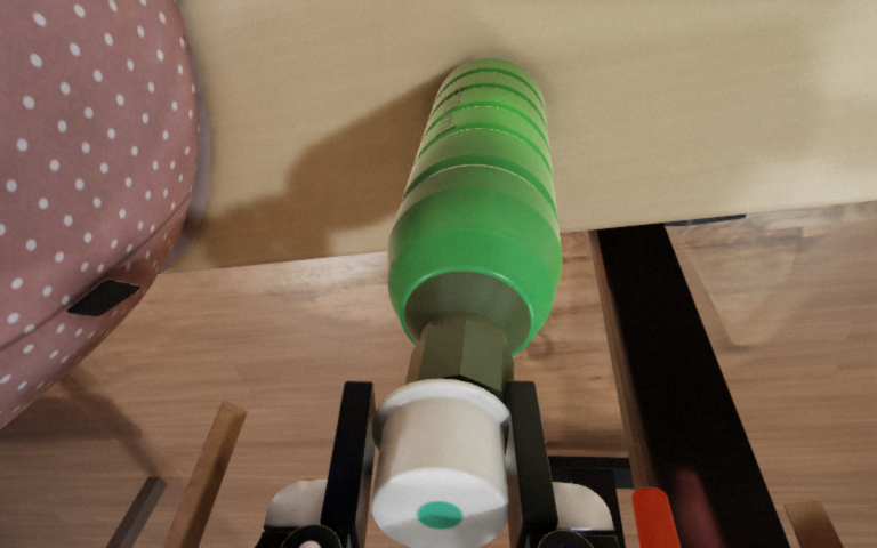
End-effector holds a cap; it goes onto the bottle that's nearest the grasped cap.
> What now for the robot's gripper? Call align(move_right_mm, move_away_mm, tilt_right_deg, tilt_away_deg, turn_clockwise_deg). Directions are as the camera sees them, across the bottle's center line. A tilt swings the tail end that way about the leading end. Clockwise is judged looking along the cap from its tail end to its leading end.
align(2.9, -0.6, -4, 6, 0)
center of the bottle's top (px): (457, 411)
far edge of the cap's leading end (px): (438, 475)
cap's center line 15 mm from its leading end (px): (440, 481)
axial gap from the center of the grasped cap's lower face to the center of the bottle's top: 5.6 mm
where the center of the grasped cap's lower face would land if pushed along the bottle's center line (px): (445, 411)
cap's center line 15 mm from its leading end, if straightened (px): (435, 484)
